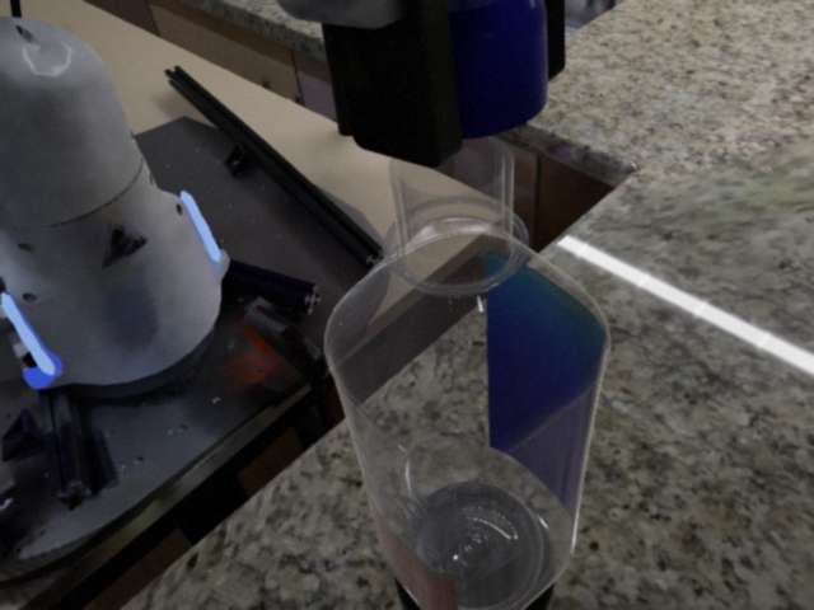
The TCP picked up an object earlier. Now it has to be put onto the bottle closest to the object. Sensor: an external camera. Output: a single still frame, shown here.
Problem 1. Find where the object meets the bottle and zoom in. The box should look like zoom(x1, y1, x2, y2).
zoom(320, 0, 630, 310)
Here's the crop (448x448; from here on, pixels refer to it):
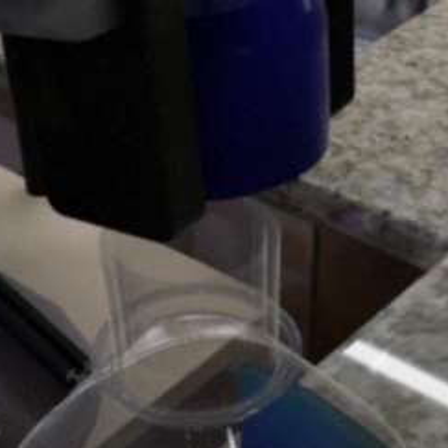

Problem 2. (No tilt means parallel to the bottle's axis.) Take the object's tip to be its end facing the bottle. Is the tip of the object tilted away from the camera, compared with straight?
No

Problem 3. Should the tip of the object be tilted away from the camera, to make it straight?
Yes

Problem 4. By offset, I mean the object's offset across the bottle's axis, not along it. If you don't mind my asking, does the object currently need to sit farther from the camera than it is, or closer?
closer

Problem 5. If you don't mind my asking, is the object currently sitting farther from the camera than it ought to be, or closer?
farther
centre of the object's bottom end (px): [214, 146]
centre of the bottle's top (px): [188, 234]
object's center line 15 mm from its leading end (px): [206, 34]
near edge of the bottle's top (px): [189, 290]
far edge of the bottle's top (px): [187, 185]
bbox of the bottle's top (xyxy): [98, 185, 280, 290]
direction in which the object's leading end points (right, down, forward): [0.12, 0.73, 0.67]
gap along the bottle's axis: 10.0 mm
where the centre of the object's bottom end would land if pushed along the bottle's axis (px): [216, 209]
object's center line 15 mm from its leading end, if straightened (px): [211, 37]
